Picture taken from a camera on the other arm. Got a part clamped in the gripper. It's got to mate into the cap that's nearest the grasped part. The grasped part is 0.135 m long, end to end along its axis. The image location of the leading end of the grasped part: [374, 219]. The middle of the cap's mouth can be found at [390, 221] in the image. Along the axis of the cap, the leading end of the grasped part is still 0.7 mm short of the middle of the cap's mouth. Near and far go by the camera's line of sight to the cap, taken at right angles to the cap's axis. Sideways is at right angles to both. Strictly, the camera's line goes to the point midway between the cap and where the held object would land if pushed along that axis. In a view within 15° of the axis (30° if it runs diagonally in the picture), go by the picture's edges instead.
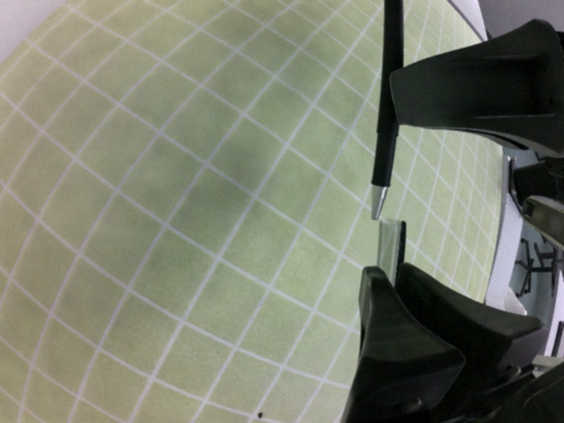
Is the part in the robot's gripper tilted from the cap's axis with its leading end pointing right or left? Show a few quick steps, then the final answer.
Leading end at [374, 219]
50 mm back along its center line: [390, 103]
If it were straight, that would be at [373, 103]
The difference has a component of 16.6 px right
At about 2.36 px/mm, that's 16.6 / 2.36 = 7.0 mm
Its rear end leans asin(7.0 / 50) = 8° that way, so its leading end points left
Final answer: left

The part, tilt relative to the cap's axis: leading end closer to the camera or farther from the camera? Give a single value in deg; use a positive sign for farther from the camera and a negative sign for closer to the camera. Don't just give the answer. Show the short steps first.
If it were straight, the part would be seen about 77° from end-on
It's seen about 74° from end-on
Its rear end leans 77 - 74 = 3° closer to the camera, so its leading end points farther from the camera
Final answer: +3

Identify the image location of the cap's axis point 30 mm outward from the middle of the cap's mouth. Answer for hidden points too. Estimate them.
[391, 151]

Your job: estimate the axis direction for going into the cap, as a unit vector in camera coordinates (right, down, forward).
[0.03, 0.98, 0.20]

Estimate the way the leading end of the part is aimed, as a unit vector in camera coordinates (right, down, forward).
[-0.08, 0.95, 0.30]

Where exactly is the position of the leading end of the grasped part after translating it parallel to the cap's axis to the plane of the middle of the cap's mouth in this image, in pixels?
[374, 221]
